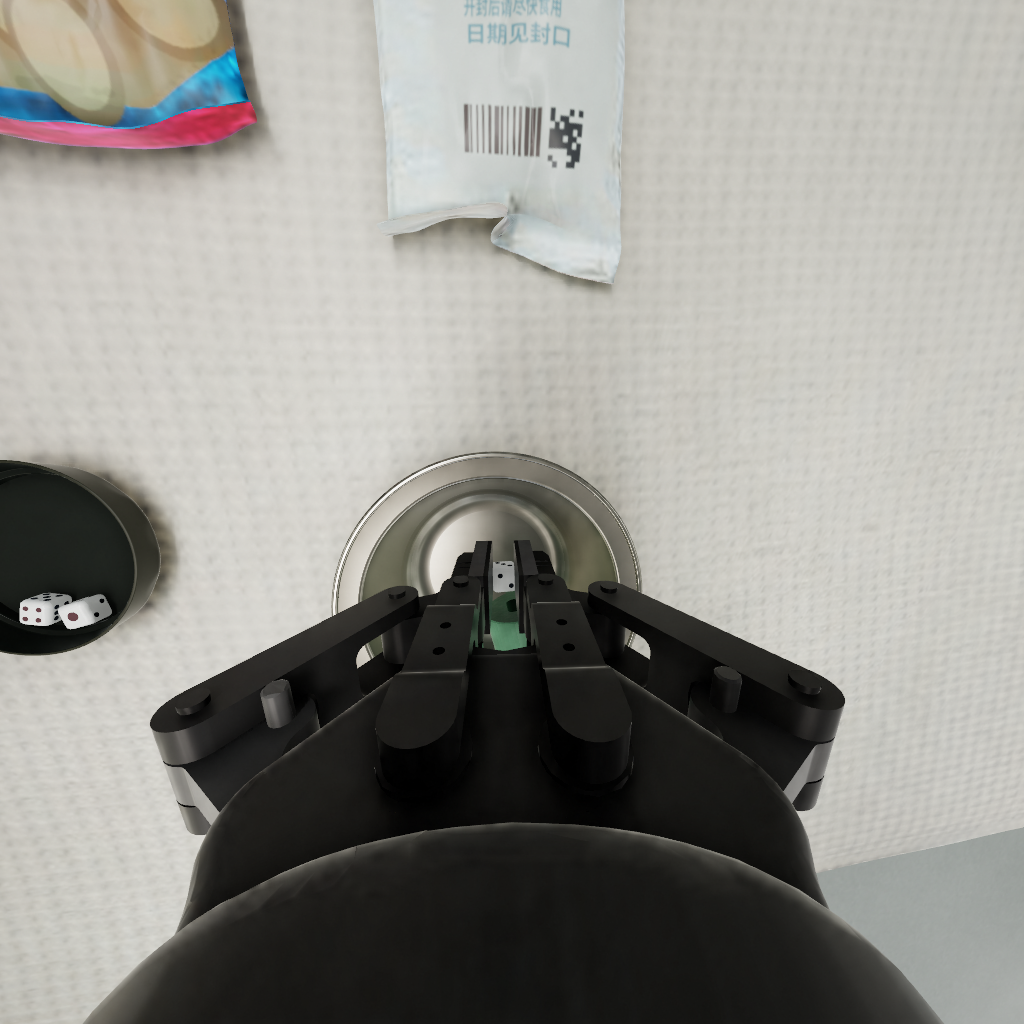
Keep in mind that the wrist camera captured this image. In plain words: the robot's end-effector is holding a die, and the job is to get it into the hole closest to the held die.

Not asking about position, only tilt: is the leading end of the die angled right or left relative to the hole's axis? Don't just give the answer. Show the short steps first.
Leading end at (504, 588)
10 mm back along its center line: (503, 566)
If it were straight, that would be at (498, 567)
The difference has a component of 5.1 px right
At about 2.28 px/mm, that's 5.1 / 2.28 = 2.2 mm
Its back end leans asin(2.2 / 10) = 13° that way, so its leading end points left
Final answer: Left
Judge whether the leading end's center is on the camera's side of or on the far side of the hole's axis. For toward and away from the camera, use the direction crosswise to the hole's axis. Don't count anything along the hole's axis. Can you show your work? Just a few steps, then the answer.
Leading end at (504, 588), hole at (520, 603)
Gap along the axis ≈ 7.9 mm
Pushed straight in, it lands at (508, 604)
Its miss has a component of 2.0 px away from the camera
Scale that way ≈ 0.96 px/mm
Offset = 2.0 / 0.96 = 2.1 mm
Final answer: Far side
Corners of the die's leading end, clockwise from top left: (490, 584), (513, 582), (518, 592), (493, 594)
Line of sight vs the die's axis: 68°
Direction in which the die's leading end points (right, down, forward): [0.02, 0.98, 0.18]
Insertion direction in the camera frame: [0.24, 0.95, 0.19]
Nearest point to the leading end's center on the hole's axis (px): (516, 586)
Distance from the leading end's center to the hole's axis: 5.8 mm
